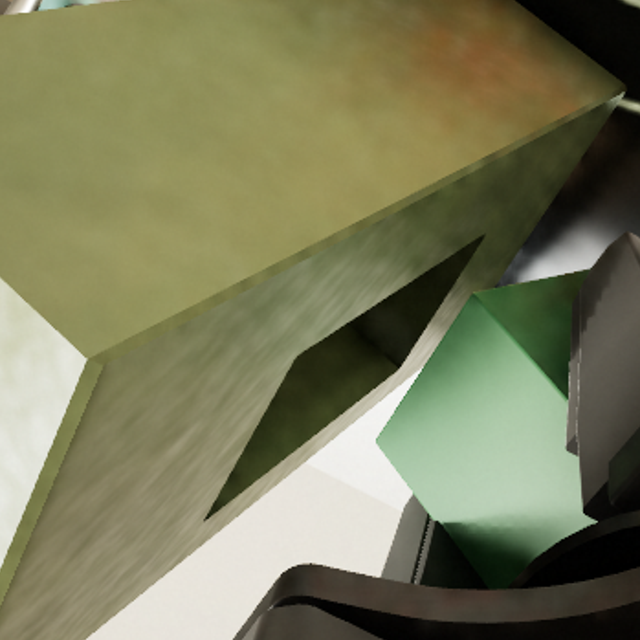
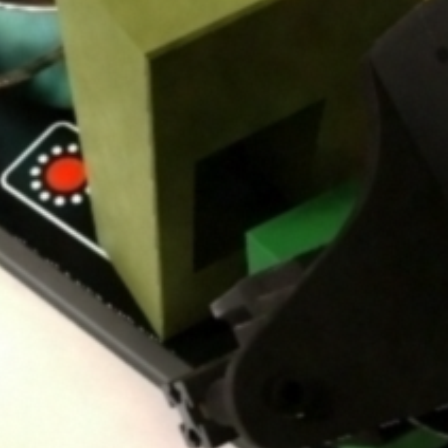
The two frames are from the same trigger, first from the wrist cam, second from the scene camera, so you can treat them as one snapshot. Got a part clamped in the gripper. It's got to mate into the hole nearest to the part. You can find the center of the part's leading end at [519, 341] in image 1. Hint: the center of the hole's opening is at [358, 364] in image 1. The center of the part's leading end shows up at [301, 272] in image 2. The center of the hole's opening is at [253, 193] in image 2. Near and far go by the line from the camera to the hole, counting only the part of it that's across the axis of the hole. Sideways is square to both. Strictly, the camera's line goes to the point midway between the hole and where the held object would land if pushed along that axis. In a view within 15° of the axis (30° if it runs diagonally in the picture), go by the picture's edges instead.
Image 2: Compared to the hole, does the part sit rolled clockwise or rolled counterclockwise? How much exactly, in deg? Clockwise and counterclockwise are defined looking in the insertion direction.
clockwise, 3°
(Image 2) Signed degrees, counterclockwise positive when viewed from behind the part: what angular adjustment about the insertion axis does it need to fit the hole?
+3
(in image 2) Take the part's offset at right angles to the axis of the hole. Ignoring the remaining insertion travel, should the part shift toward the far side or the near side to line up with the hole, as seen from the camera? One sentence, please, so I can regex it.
It should shift toward the near side.
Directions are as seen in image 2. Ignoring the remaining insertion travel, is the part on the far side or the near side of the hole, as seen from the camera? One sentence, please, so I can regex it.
It is on the far side.
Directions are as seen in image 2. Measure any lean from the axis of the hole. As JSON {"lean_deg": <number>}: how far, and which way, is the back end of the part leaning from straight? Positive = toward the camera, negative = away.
{"lean_deg": 14}
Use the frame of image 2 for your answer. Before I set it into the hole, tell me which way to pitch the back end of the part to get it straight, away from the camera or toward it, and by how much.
Away from the camera by 14°
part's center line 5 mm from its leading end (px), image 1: [543, 368]
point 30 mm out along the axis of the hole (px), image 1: [548, 531]
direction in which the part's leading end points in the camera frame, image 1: [-0.63, -0.65, 0.42]
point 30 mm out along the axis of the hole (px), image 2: [352, 311]
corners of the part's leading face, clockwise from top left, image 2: [244, 231], [353, 176], [349, 306], [254, 357]
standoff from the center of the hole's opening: 12.1 mm
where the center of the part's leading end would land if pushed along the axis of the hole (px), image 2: [267, 230]
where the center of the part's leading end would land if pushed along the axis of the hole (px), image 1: [450, 283]
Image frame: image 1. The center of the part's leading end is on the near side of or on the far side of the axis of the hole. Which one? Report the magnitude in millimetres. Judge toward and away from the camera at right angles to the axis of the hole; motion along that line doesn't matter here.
far side, 11.3 mm
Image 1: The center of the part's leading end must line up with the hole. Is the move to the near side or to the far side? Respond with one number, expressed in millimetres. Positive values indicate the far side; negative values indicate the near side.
-11.3
